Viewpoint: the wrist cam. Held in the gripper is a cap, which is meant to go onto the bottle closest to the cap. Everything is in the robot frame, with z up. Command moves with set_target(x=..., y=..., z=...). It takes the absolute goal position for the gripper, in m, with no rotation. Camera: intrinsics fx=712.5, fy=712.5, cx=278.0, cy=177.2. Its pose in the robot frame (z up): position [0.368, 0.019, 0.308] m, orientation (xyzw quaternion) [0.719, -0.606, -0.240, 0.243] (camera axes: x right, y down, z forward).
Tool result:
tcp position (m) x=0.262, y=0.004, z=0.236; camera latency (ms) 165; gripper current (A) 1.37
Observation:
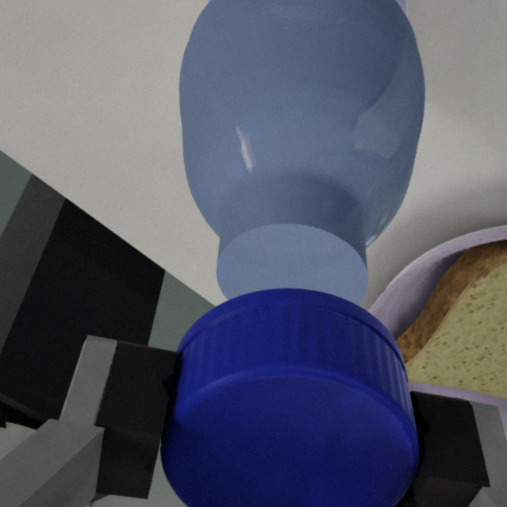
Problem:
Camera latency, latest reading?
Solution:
165 ms
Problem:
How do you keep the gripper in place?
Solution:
set_target(x=0.262, y=0.004, z=0.236)
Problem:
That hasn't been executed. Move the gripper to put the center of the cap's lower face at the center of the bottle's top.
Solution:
set_target(x=0.249, y=0.002, z=0.201)
